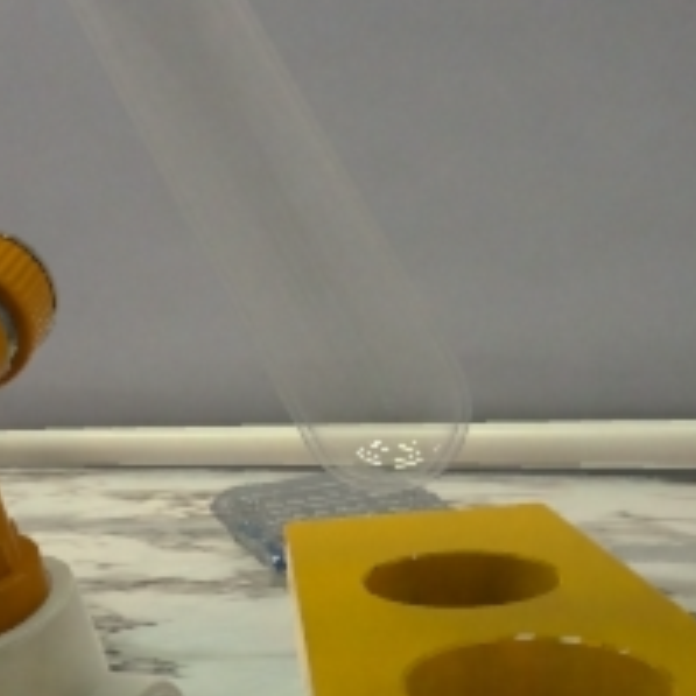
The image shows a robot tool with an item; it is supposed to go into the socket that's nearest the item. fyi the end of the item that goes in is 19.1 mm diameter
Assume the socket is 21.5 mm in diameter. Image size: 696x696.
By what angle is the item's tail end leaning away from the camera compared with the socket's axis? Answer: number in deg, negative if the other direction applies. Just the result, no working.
8

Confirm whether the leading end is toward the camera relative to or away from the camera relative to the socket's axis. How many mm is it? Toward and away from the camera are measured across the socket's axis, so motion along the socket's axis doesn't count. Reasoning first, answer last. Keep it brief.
Leading end at [425, 483], socket at [459, 577]
Gap along the axis ≈ 12.3 mm
Pushed straight in, it lands at [436, 592]
Its miss has a component of 14.9 px toward the camera
Scale that way ≈ 2.62 px/mm
Offset = 14.9 / 2.62 = 5.7 mm
So: 5.7 mm toward

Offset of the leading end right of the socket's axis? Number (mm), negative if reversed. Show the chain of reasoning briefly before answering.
Leading end at [425, 483], socket at [459, 577]
Gap along the axis ≈ 12.3 mm
Pushed straight in, it lands at [436, 592]
Its miss has a component of 24.7 px left
Scale that way ≈ 8.99 px/mm
Offset = 24.7 / 8.99 = 2.7 mm
So: -2.7

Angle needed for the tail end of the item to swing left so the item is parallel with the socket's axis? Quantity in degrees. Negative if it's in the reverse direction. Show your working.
Leading end at [425, 483]
50 mm back along its center line: [217, 112]
If it were straight, that would be at [383, 39]
The difference has a component of 176.2 px left
At about 8.58 px/mm, that's 176.2 / 8.58 = 20.5 mm
Its tail end leans asin(20.5 / 50) = 24° that way, so its leading end points right
So: -24
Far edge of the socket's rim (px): [456, 551]
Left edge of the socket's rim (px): [363, 580]
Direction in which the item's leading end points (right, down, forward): [0.46, 0.86, -0.21]
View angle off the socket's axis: 74°
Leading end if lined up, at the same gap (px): [449, 472]
